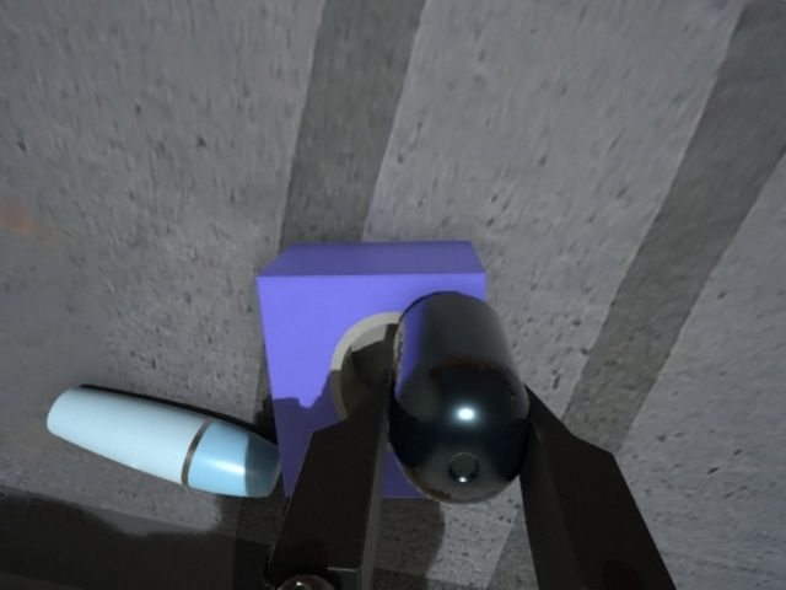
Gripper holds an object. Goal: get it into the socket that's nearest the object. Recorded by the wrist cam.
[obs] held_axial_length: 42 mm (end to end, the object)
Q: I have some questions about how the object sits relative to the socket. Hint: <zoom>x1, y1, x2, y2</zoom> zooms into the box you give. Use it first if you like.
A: <zoom>280, 170, 650, 540</zoom>
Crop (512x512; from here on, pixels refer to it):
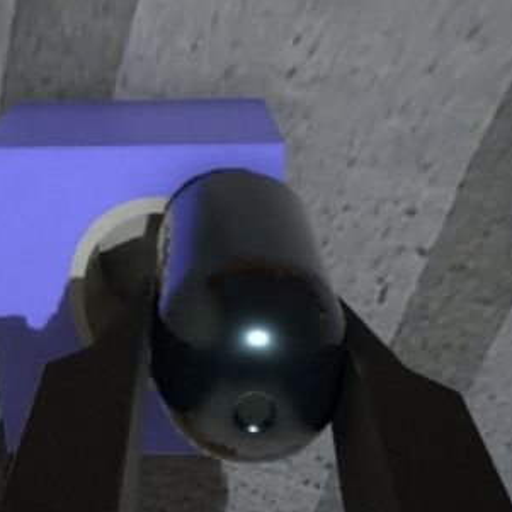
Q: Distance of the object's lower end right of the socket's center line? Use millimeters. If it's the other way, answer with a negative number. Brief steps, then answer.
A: Leading end at [235, 256], socket at [162, 299]
Gap along the axis ≈ 6.1 mm
Pushed straight in, it lands at [233, 242]
Its miss has a component of 72.4 px right
Scale that way ≈ 4.73 px/mm
Offset = 72.4 / 4.73 = 15.3 mm
=> 15.3
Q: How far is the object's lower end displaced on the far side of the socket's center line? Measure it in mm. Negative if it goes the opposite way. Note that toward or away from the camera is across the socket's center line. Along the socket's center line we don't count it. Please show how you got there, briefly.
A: Leading end at [235, 256], socket at [162, 299]
Gap along the axis ≈ 6.1 mm
Pushed straight in, it lands at [233, 242]
Its miss has a component of 56.1 px closer to the camera
Scale that way ≈ 4.21 px/mm
Offset = 56.1 / 4.21 = 13.3 mm
=> -13.3
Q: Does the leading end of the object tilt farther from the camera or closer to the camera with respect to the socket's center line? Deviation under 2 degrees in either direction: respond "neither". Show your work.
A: If it were straight, the object would be seen about 27° from end-on
It's seen about 32° from end-on
Its rear end leans 32 - 27 = 5° farther from the camera, so its leading end points closer to the camera
=> Closer
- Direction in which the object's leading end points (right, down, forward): [0.05, -0.41, 0.91]
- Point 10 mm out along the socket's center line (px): [160, 325]
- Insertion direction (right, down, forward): [0.05, -0.33, 0.94]
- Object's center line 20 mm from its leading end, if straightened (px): [244, 309]
